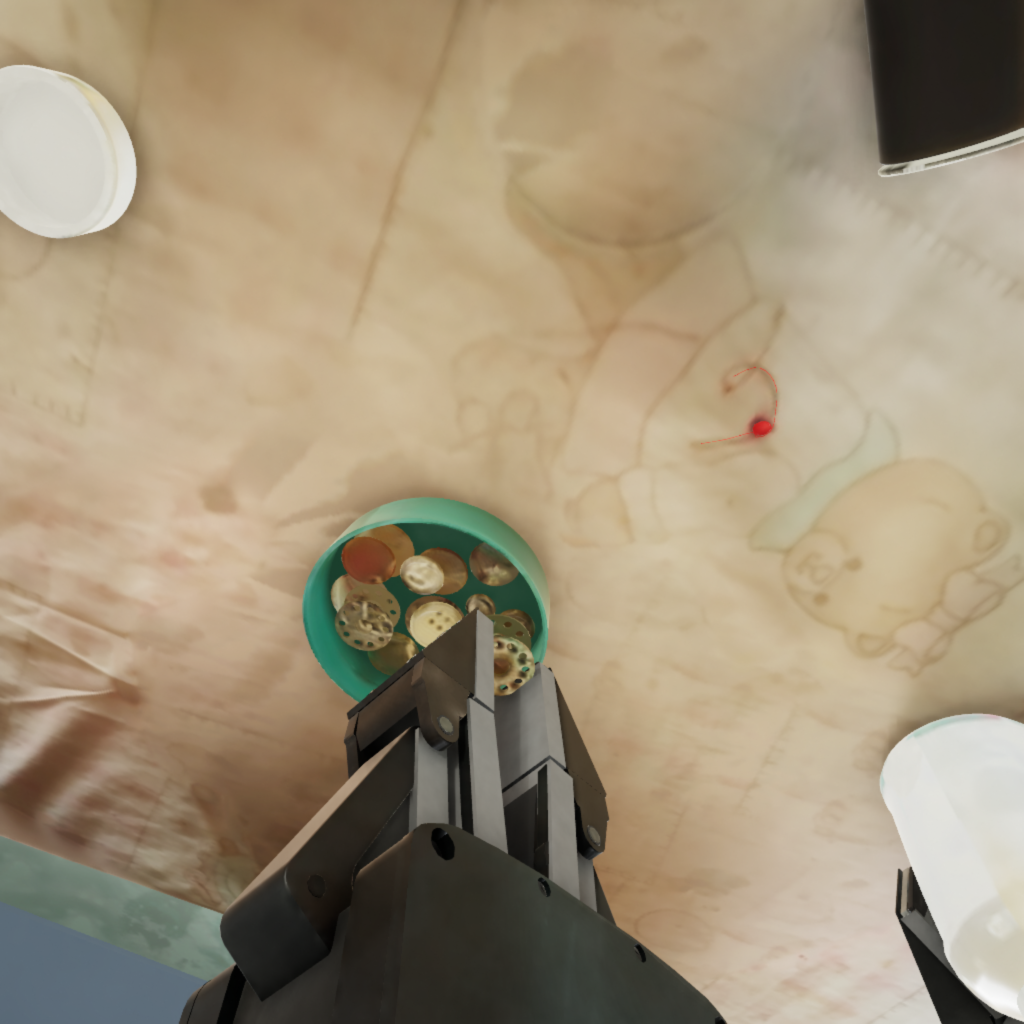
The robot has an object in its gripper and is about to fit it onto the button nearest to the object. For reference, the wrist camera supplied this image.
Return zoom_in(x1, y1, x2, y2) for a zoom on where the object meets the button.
zoom_in(410, 490, 630, 710)
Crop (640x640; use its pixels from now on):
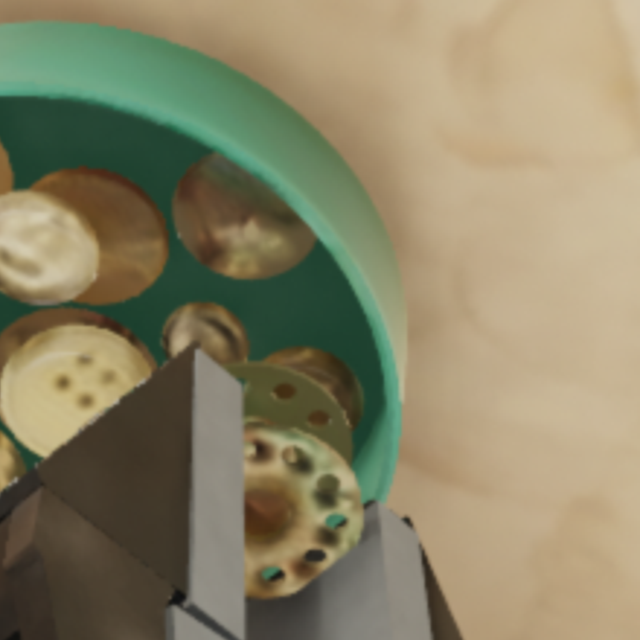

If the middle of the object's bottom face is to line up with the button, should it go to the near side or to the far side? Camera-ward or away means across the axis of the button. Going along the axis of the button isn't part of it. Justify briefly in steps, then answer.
Leading end at (252, 445), button at (245, 218)
Gap along the axis ≈ 39.9 mm
Pushed straight on, it lands at (293, 245)
Its miss has a component of 15.0 px to the far side
Scale that way ≈ 7.25 px/mm
Offset = 15.0 / 7.25 = 2.1 mm
Final answer: near side

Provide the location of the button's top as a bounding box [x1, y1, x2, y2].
[171, 152, 319, 283]

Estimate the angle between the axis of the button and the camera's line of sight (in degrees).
31

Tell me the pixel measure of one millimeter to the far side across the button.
7.3

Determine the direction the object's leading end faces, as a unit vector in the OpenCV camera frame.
[-0.03, -0.44, 0.90]

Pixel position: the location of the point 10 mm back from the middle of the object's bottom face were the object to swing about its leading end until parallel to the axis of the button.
(240, 506)
